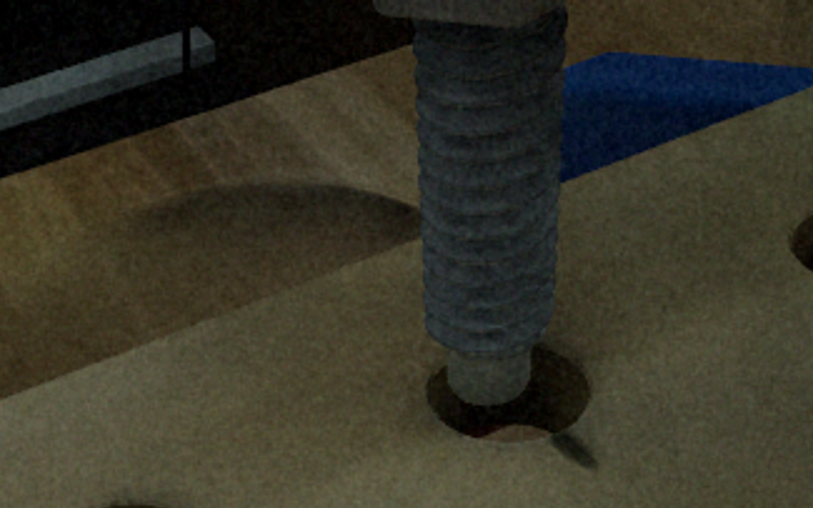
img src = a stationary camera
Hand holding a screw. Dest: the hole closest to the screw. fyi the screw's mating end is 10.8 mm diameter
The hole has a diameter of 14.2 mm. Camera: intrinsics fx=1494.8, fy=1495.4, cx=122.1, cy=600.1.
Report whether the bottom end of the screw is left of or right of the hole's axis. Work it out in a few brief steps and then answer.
Leading end at [488, 380], hole at [508, 389]
Gap along the axis ≈ 2.6 mm
Pushed straight in, it lands at [487, 402]
Its miss has a component of 20.6 px left
Scale that way ≈ 11.11 px/mm
Offset = 20.6 / 11.11 = 1.9 mm
Answer: Left
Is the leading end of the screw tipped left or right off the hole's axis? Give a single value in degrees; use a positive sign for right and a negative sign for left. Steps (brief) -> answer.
Leading end at [488, 380]
30 mm back along its center line: [488, 92]
If it were straight, that would be at [498, 71]
The difference has a component of 8.5 px left
At about 13.5 px/mm, that's 8.5 / 13.5 = 0.6 mm
Its top leans asin(0.6 / 30) = 1° that way, so its leading end points right
Answer: 1
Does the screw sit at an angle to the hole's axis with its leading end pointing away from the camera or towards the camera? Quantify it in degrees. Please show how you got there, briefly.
Leading end at [488, 380]
30 mm back along its center line: [488, 92]
If it were straight, that would be at [498, 71]
The difference has a component of 18.6 px towards the camera
At about 6.55 px/mm, that's 18.6 / 6.55 = 2.8 mm
Its top leans asin(2.8 / 30) = 5° that way, so its leading end points away from the camera
Answer: 5° away
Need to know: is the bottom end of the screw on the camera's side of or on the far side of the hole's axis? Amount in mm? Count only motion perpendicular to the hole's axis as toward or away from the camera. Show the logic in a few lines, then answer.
Leading end at [488, 380], hole at [508, 389]
Gap along the axis ≈ 2.6 mm
Pushed straight in, it lands at [487, 402]
Its miss has a component of 13.1 px towards the camera
Scale that way ≈ 6.88 px/mm
Offset = 13.1 / 6.88 = 1.9 mm
Answer: 1.9 mm to the camera's side
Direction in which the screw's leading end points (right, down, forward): [0.19, 0.61, 0.77]
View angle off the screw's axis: 46°
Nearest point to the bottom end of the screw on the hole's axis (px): [509, 367]
